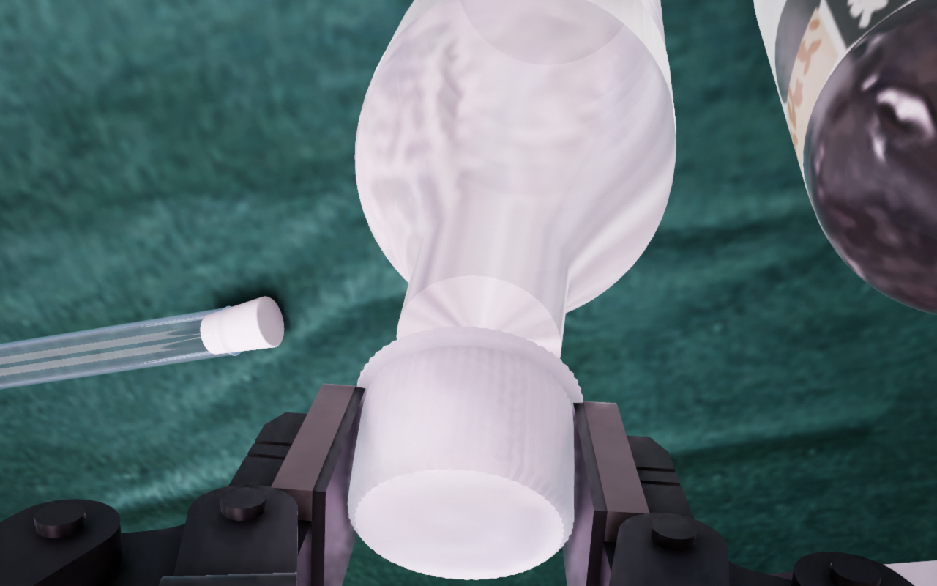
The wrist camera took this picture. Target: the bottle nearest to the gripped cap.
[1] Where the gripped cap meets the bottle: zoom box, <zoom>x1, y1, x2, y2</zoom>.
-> <zoom>230, 216, 600, 586</zoom>
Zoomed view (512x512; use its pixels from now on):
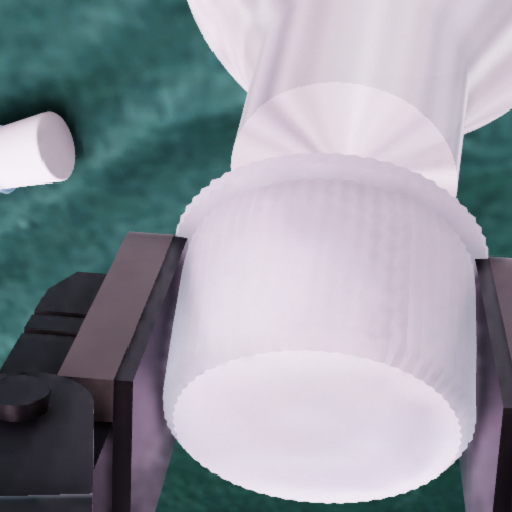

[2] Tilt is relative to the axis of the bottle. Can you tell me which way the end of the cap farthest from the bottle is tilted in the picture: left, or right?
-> Right

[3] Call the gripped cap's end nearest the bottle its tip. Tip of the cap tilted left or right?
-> Left

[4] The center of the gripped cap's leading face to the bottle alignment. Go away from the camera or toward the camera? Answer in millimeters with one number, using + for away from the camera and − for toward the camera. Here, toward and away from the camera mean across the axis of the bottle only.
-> -4.6

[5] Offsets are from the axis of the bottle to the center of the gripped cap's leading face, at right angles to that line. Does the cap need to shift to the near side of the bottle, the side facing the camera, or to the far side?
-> near

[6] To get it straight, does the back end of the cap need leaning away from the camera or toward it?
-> Toward the camera

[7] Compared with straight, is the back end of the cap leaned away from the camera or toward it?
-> Away from the camera
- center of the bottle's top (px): (343, 179)
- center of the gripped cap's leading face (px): (331, 256)
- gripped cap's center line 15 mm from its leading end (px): (321, 372)
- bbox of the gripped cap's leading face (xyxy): [175, 152, 487, 346]
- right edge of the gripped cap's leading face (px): (485, 275)
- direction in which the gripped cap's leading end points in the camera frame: [0.07, -0.72, 0.69]
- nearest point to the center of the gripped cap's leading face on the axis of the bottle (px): (334, 224)
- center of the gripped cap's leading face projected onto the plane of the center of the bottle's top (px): (339, 211)
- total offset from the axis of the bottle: 4.6 mm
